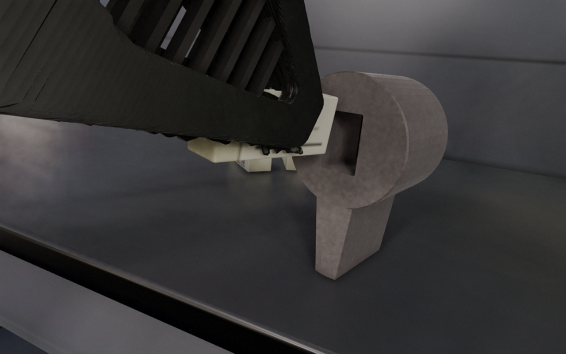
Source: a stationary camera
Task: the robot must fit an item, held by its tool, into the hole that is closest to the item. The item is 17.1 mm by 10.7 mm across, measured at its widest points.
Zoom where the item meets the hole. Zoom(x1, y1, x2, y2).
zoom(280, 10, 470, 200)
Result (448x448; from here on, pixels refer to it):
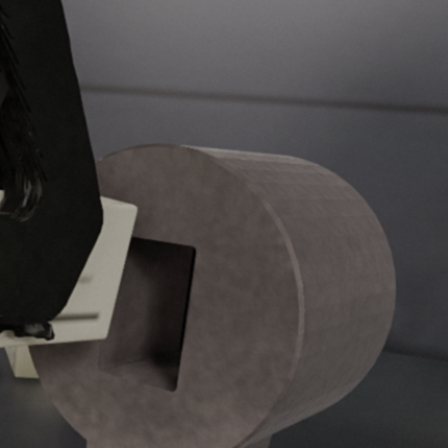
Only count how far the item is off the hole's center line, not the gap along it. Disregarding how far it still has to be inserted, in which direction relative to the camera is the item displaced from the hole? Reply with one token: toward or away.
away
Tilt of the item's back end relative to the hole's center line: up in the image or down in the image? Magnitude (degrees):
Up, 4°
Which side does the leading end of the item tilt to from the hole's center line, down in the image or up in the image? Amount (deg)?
Down, 4°
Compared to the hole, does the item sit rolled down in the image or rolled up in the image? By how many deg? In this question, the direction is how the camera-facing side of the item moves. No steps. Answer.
Down, 6°
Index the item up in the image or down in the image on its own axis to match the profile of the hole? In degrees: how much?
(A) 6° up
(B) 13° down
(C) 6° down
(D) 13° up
A
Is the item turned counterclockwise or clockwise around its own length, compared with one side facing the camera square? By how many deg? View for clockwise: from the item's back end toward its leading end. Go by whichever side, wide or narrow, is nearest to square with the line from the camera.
Clockwise, 13°
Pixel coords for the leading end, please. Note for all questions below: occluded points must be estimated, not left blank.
(90, 264)
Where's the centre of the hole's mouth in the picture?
(143, 312)
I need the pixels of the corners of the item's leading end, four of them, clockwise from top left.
(73, 188), (140, 206), (107, 340), (45, 316)
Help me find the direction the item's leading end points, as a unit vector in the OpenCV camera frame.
[0.67, -0.10, 0.74]
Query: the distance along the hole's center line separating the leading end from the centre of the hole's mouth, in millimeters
8.4 mm
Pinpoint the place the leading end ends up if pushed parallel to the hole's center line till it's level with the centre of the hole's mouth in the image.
(126, 260)
